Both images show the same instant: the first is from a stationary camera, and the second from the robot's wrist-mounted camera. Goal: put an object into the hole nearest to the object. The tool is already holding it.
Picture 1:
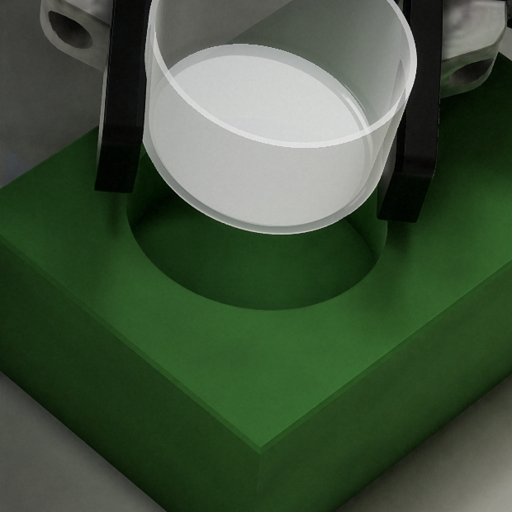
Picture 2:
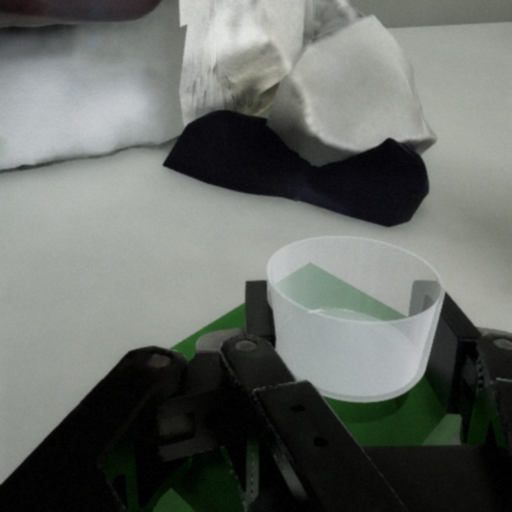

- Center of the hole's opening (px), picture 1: (256, 211)
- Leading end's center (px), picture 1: (259, 140)
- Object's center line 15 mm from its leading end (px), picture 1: (272, 86)
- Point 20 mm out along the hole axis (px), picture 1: (264, 131)
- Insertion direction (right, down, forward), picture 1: [-0.10, 0.67, 0.74]
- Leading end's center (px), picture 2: (344, 353)
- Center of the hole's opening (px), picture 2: (334, 362)
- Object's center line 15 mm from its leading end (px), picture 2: (349, 310)
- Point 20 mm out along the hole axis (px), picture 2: (346, 312)
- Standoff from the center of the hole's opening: 10.6 mm
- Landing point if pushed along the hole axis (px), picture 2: (338, 379)
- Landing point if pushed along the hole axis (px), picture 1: (256, 182)

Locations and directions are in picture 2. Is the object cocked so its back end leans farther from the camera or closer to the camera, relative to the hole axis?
Farther

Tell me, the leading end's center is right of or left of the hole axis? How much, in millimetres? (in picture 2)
2.4 mm right

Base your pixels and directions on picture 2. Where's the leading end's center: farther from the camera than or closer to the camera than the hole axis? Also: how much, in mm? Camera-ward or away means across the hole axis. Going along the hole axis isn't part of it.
6.6 mm closer

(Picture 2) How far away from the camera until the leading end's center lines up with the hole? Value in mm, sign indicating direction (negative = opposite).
6.6

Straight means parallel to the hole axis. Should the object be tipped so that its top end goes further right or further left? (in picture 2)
right
